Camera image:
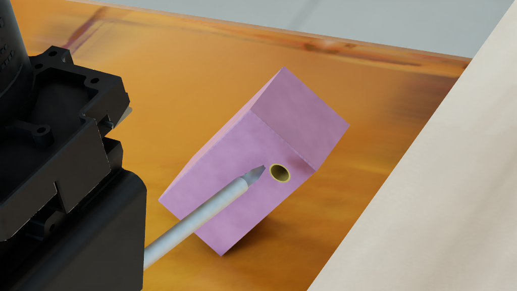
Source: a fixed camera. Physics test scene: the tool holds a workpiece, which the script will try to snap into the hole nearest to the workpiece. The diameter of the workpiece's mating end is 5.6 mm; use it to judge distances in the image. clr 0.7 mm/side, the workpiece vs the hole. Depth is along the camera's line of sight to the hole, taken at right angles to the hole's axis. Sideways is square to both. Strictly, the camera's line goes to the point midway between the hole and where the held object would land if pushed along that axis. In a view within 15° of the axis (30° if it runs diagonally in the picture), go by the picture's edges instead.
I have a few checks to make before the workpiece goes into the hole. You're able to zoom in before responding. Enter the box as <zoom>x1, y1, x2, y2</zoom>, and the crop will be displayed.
<zoom>200, 100, 350, 250</zoom>
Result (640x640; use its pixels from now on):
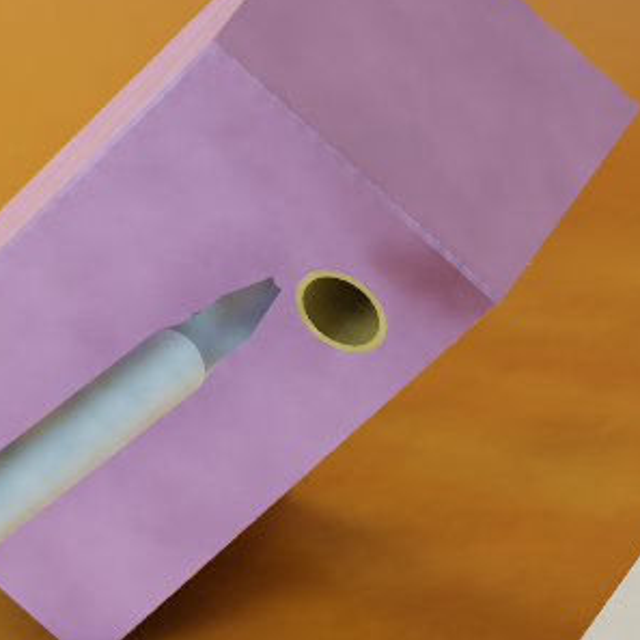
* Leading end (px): (272, 286)
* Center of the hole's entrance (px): (340, 311)
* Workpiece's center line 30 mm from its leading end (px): (46, 460)
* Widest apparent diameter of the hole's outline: 86 px
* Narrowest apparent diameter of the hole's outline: 58 px
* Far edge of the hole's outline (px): (323, 334)
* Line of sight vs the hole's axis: 47°
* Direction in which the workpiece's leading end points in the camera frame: [0.58, -0.44, 0.68]
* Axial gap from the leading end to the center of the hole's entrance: 8.0 mm
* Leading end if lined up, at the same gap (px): (297, 370)
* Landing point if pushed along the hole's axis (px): (316, 227)
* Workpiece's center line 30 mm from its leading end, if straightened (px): (99, 514)
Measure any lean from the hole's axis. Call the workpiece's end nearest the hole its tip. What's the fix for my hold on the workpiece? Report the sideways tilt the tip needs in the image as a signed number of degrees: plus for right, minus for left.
-11°
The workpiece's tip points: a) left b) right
b
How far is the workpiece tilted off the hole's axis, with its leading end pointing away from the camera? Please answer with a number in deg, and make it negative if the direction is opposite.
+1
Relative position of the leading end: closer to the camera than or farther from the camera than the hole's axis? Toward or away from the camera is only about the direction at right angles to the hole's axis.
Closer
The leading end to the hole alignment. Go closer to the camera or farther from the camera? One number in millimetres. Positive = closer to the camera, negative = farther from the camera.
-6.2
